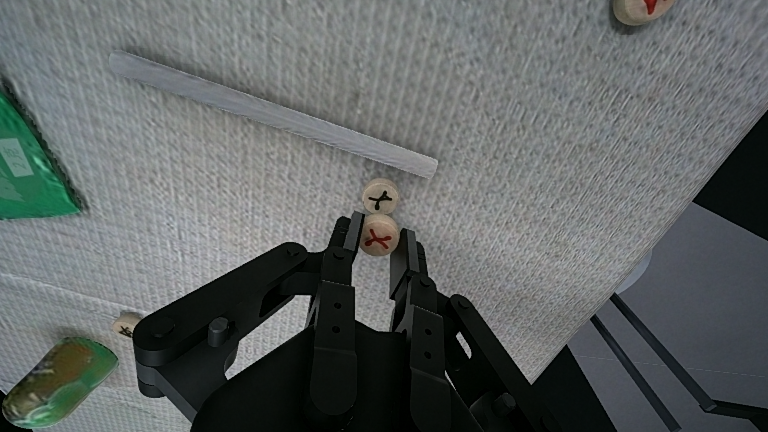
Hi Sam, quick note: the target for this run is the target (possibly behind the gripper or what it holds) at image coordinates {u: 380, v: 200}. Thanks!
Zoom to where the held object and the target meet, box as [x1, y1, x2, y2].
[340, 160, 440, 260]
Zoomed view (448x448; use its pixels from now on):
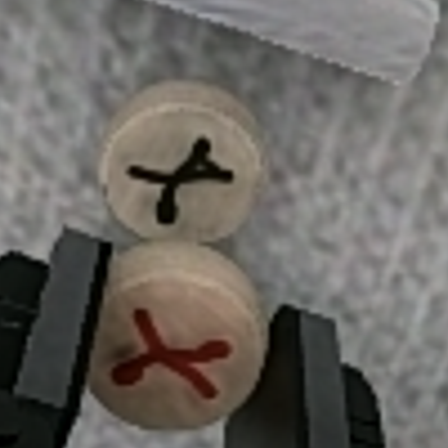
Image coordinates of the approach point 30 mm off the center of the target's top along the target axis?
(171, 289)
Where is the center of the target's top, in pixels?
(181, 180)
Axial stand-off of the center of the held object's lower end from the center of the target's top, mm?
23.2 mm
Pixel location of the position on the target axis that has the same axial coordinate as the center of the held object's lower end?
(174, 262)
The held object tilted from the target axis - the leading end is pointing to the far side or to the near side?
far side
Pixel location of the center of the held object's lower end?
(171, 316)
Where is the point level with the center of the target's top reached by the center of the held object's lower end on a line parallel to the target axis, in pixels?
(179, 231)
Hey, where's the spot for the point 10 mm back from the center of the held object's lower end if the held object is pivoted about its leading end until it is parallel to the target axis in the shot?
(167, 359)
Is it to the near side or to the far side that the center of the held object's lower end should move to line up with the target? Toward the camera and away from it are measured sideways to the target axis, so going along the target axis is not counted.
near side
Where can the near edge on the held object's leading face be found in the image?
(178, 236)
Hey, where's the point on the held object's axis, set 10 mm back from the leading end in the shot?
(170, 354)
